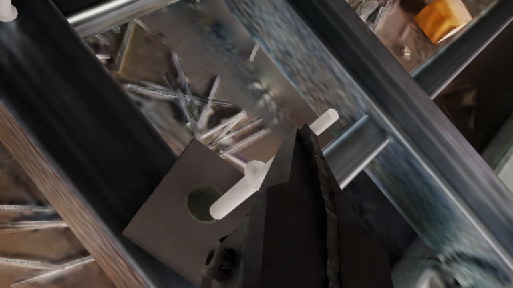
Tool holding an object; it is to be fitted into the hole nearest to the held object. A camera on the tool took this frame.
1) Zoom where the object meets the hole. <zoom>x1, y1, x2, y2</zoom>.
<zoom>120, 148, 260, 288</zoom>
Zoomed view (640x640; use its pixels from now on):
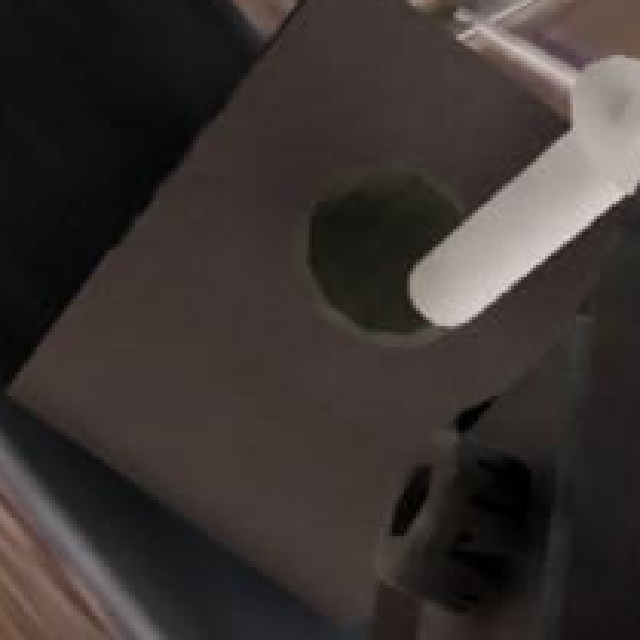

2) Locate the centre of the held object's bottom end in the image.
(443, 291)

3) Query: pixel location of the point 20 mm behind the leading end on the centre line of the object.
(601, 157)

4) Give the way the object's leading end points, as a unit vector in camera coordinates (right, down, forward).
[-0.51, 0.48, 0.71]

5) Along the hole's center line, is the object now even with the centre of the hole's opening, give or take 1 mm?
Yes

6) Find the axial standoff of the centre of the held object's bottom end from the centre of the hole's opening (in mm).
0.9 mm

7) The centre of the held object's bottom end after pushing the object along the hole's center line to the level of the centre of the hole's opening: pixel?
(438, 295)

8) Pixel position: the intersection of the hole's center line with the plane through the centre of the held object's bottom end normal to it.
(395, 246)

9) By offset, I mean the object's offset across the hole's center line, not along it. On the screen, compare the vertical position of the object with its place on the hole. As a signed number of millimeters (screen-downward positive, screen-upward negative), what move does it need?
-2.5 mm

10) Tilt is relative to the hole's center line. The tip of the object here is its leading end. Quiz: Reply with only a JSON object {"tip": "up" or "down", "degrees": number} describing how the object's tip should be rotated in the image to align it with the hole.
{"tip": "up", "degrees": 7}

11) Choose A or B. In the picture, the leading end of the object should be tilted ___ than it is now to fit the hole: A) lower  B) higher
B

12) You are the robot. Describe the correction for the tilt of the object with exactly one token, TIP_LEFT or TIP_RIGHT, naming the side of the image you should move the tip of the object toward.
TIP_RIGHT

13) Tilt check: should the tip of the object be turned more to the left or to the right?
right
